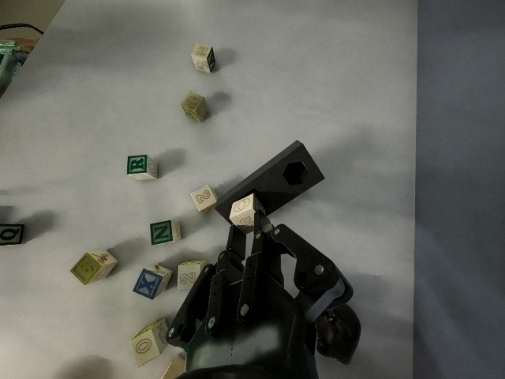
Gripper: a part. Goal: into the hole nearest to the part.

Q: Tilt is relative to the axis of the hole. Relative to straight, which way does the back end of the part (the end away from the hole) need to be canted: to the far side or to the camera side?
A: Camera side

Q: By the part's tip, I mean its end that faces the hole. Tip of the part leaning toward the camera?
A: Yes

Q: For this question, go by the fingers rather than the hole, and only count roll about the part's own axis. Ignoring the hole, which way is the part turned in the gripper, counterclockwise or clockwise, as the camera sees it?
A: It's turned clockwise in the gripper.

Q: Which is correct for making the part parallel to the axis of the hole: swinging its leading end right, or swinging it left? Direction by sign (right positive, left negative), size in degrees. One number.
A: -3

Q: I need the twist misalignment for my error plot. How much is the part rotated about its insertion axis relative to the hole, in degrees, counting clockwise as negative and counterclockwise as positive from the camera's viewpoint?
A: -8°

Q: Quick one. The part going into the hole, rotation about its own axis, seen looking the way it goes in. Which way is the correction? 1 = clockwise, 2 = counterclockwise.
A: 2

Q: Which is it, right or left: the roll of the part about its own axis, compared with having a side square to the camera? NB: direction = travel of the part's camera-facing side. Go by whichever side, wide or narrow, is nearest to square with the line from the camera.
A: left

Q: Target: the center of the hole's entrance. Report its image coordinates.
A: [251, 204]

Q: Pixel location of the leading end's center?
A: [249, 206]

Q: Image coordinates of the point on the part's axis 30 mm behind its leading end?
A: [247, 222]

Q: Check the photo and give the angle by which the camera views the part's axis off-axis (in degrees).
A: 35°

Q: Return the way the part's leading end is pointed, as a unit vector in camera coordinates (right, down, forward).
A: [0.04, -0.49, 0.87]

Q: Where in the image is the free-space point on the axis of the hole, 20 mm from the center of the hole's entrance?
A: [252, 212]

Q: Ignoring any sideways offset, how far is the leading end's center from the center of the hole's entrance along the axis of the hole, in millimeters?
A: Can't tell exactly from this far: probably 0 to 13 mm. A closer look would settle it.

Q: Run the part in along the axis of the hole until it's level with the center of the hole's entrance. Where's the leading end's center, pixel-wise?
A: [249, 205]
